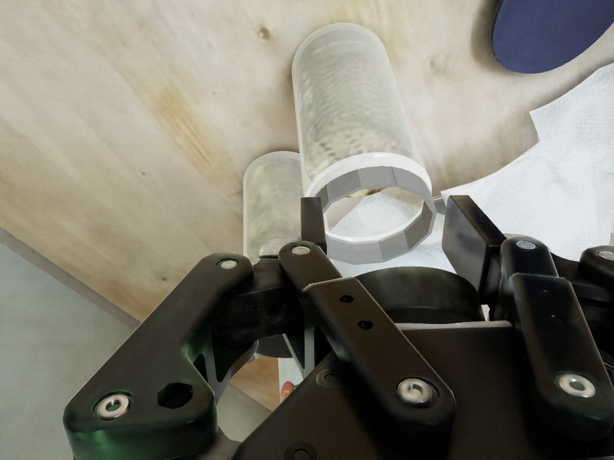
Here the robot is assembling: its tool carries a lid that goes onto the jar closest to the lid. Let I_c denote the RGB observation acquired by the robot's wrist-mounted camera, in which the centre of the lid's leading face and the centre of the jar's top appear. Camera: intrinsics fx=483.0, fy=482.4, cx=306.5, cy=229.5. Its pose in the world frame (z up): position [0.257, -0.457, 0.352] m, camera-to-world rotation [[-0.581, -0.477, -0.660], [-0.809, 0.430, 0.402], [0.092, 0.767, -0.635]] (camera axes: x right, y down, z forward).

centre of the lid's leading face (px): (395, 312)
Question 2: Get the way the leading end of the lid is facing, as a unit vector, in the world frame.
[-0.04, -0.05, -1.00]
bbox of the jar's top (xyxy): [311, 184, 435, 265]
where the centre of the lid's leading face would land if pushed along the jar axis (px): (376, 231)
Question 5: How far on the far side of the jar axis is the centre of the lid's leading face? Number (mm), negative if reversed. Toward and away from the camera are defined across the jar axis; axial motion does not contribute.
+1.8
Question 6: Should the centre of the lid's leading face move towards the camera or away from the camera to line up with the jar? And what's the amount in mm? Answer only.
1.8 mm towards
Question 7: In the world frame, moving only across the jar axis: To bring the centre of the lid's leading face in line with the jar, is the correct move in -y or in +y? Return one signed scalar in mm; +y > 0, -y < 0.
+0.1
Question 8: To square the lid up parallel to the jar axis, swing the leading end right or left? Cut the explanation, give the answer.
left
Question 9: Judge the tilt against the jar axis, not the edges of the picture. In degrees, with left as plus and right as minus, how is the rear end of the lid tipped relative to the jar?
+3.6°
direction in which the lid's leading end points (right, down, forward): [-0.03, -0.77, 0.64]
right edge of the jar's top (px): (436, 214)
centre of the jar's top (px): (373, 228)
